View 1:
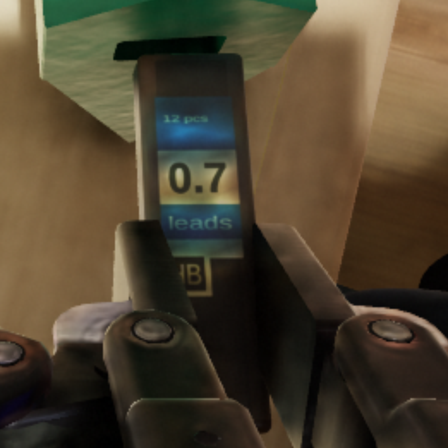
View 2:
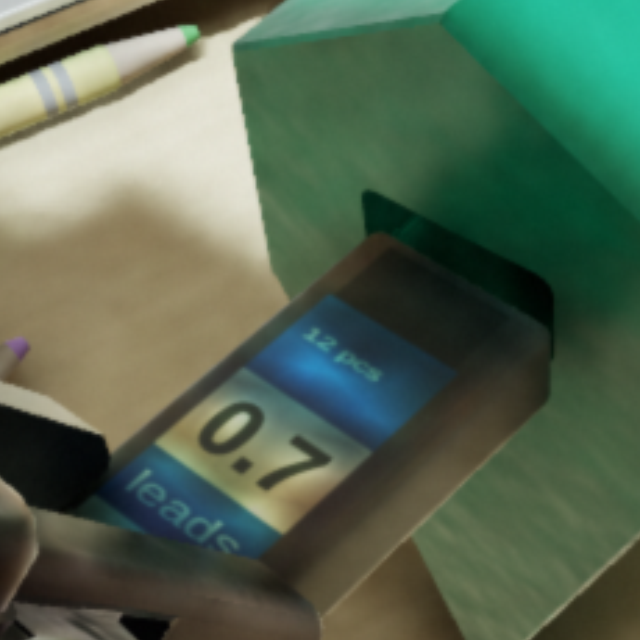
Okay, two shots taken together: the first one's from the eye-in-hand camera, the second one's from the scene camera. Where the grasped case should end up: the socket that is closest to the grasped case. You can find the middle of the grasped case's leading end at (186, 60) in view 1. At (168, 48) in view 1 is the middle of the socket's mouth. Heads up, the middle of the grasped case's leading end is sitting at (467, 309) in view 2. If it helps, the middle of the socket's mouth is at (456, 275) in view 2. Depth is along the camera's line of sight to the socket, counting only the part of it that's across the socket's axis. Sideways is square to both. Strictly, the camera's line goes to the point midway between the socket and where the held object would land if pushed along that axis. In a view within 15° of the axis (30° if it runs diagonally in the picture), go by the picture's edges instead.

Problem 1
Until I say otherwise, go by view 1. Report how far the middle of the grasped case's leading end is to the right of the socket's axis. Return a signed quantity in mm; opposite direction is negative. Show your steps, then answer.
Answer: Leading end at (186, 60), socket at (168, 48)
Gap along the axis ≈ 2.5 mm
Pushed straight in, it lands at (184, 47)
Its miss has a component of 16.3 px right
Scale that way ≈ 5.57 px/mm
Offset = 16.3 / 5.57 = 2.9 mm
Final answer: 2.9
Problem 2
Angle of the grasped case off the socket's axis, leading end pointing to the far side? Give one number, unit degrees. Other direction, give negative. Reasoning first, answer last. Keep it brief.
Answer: If it were straight, the grasped case would be seen about 70° from end-on
It's seen about 69° from end-on
Its rear end leans 70 - 69 = 1° to the near side, so its leading end points to the far side
Final answer: 1
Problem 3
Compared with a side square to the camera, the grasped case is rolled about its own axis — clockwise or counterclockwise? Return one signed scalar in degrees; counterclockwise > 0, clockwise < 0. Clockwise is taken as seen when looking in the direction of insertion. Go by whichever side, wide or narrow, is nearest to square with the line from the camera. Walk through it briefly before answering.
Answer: Across its leading end, its midline runs from (134, 61) to (238, 60)
Square to the camera, that would run from (134, 64) to (239, 56)
So it's rolled about 11° clockwise
Final answer: -11
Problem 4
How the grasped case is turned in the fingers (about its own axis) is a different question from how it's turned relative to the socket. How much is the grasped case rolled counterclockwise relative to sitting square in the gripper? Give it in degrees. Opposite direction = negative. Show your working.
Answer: Across its leading end, its midline runs from (134, 61) to (238, 60)
Square in the fingers, that would run from (134, 61) to (238, 60)
So it's rolled about 0°
Final answer: 0
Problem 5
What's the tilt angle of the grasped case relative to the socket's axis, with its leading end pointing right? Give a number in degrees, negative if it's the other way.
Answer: 2
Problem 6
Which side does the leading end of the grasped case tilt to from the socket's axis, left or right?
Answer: right
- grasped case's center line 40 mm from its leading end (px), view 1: (199, 278)
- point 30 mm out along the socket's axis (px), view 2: (214, 513)
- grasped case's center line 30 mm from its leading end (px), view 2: (207, 543)
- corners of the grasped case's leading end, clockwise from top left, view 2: (376, 219), (558, 324), (558, 401), (384, 296)
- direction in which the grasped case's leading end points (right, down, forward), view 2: [0.67, -0.60, 0.44]
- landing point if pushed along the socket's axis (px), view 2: (485, 291)
